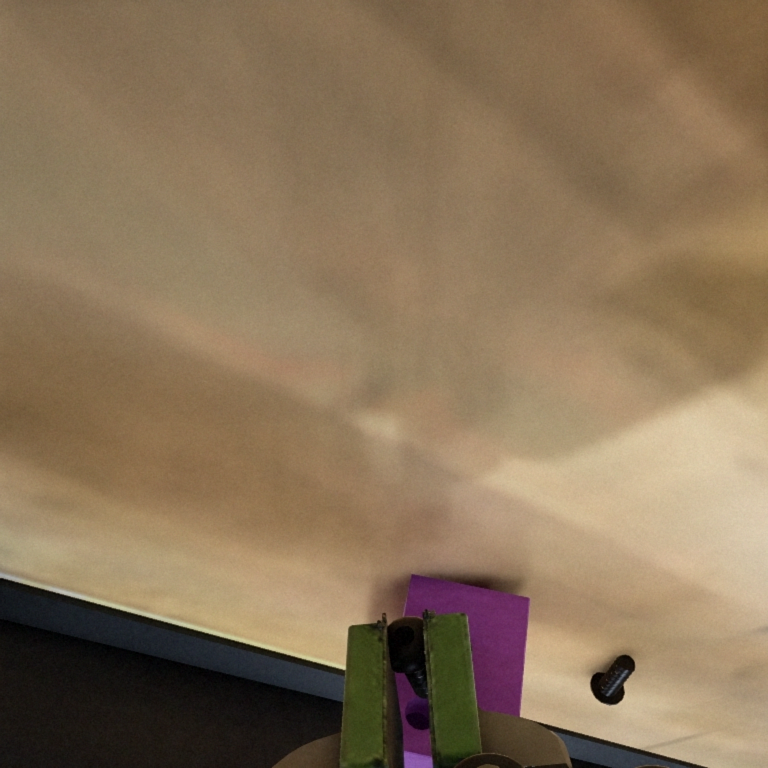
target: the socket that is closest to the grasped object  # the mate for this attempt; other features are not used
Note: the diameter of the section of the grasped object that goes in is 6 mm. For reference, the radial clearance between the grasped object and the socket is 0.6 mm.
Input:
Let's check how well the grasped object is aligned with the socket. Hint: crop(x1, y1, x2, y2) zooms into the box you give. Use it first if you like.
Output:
crop(300, 558, 510, 768)
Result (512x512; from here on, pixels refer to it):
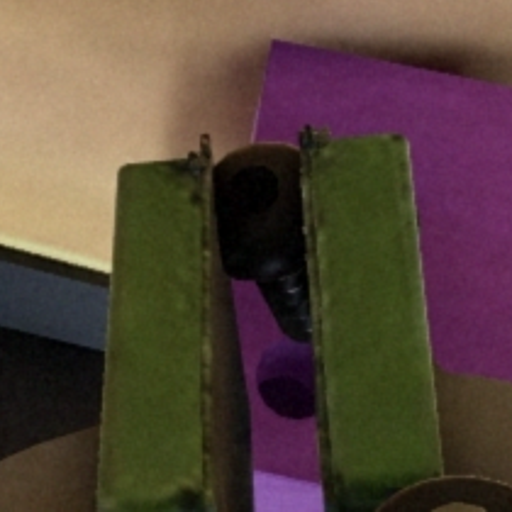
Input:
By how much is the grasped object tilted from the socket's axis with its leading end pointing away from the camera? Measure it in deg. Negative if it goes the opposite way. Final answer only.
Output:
-1.4
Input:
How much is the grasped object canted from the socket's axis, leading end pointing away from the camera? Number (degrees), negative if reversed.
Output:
-1.4
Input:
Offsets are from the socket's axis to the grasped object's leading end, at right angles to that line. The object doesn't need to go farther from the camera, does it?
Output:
Yes, it does.
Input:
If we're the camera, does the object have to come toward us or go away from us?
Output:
away from us
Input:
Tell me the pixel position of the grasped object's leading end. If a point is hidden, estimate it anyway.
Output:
(314, 312)
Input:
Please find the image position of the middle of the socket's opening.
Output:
(295, 377)
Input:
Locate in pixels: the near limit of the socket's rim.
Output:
(282, 417)
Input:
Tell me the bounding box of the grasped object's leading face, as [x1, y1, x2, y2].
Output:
[277, 277, 350, 349]
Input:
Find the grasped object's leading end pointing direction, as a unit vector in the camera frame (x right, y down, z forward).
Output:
[0.26, 0.69, 0.67]
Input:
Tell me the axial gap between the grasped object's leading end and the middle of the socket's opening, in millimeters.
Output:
25.5 mm
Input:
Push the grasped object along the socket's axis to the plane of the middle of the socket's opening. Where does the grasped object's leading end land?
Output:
(282, 408)
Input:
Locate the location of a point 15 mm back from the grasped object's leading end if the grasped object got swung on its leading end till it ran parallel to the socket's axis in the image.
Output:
(336, 245)
